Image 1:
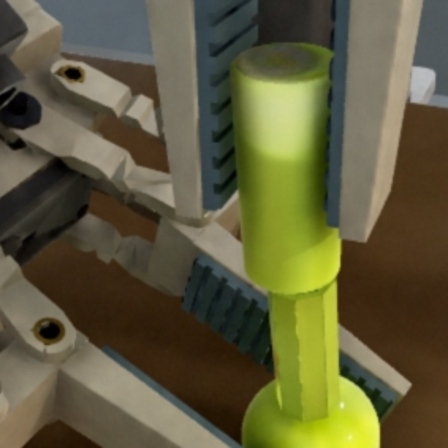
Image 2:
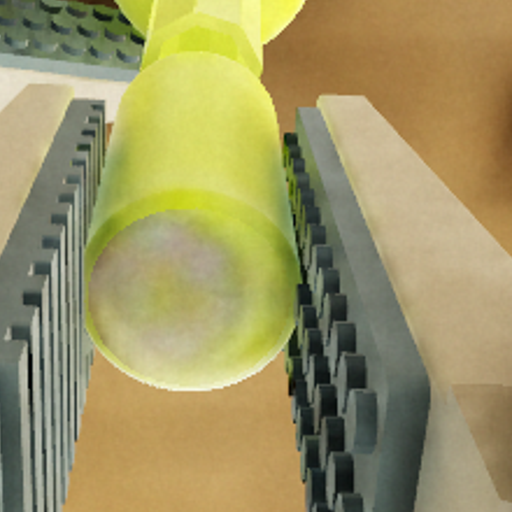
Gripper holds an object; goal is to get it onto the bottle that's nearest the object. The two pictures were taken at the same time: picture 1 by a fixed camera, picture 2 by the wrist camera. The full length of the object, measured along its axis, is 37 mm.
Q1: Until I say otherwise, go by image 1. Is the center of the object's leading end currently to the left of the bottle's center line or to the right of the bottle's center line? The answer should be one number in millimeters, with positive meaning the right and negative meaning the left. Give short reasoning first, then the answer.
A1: Leading end at (292, 267), bottle at (300, 276)
Gap along the axis ≈ 5.2 mm
Pushed straight on, it lands at (293, 290)
Its miss has a component of 8.0 px to the left
Scale that way ≈ 5.59 px/mm
Offset = 8.0 / 5.59 = 1.4 mm
So: -1.4

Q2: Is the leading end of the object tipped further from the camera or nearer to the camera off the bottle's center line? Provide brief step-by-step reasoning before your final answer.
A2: Leading end at (292, 267)
30 mm back along its center line: (288, 104)
If it were straight, that would be at (282, 111)
The difference has a component of 6.4 px further from the camera
At about 3.25 px/mm, that's 6.4 / 3.25 = 2.0 mm
Its back end leans asin(2.0 / 30) = 4° that way, so its leading end points nearer to the camera
So: Nearer

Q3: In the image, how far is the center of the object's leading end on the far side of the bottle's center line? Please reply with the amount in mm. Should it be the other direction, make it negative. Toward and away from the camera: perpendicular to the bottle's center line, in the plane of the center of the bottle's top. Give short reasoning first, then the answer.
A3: Image 1: leading end at (292, 267), bottle at (300, 276)
Image 2: leading end at (195, 129), bottle at (200, 72)
Let g be the gap along the axis, d the offset away from image 1's camera, and s the offset to the right in image 1
s ≈ -1.4 mm
In image 1 it looks 1.6 mm out along the axis: 0.78 g + 0.63 d = 1.6
In image 2 it looks 5.7 mm out along the axis: 0.37 g - 0.88 d - 0.31 s = 5.7
Solving: g = 5.1 mm, d = -3.8 mm
So: -3.8
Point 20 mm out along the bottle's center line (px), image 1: (295, 182)
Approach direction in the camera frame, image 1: [0.04, 0.73, 0.69]
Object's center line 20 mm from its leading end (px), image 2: (192, 209)
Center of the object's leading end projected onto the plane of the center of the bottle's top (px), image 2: (197, 108)
